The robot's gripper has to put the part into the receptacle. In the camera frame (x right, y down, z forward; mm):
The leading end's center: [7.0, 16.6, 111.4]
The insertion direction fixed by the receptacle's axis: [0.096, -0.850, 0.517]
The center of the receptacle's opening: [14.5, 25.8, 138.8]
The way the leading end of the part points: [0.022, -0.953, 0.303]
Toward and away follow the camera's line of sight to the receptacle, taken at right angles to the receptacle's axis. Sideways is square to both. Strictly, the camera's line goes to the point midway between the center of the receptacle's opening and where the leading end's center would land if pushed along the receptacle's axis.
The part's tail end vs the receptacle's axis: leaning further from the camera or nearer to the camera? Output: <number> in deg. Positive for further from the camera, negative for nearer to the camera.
13.9
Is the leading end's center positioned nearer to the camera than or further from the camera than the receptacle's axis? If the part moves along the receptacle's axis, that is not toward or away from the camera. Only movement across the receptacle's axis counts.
Nearer
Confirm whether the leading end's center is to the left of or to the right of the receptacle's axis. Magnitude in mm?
5 mm left
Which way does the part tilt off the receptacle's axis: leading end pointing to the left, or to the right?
Left
